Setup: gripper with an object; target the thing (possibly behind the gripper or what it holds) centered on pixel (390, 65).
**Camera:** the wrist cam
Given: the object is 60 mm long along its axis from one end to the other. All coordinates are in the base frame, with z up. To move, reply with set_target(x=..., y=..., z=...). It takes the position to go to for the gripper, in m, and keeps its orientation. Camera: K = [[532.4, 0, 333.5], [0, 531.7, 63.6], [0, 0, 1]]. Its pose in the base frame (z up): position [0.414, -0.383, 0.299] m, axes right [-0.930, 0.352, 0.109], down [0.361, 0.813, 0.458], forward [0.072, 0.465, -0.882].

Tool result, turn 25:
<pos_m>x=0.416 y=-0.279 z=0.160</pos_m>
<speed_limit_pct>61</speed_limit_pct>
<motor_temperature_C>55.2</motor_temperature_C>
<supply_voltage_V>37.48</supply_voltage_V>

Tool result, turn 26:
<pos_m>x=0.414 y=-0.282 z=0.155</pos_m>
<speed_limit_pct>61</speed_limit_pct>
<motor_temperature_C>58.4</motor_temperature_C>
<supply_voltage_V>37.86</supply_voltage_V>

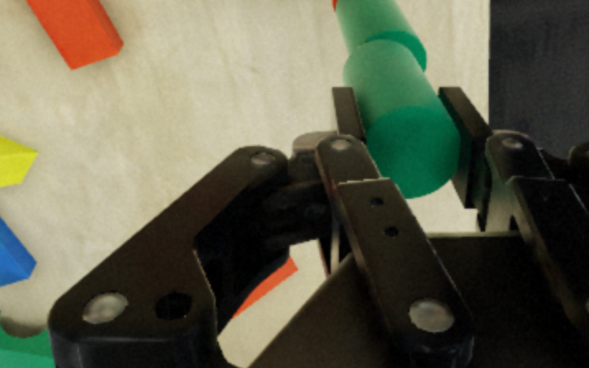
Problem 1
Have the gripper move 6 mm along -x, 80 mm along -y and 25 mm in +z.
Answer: set_target(x=0.408, y=-0.362, z=0.180)
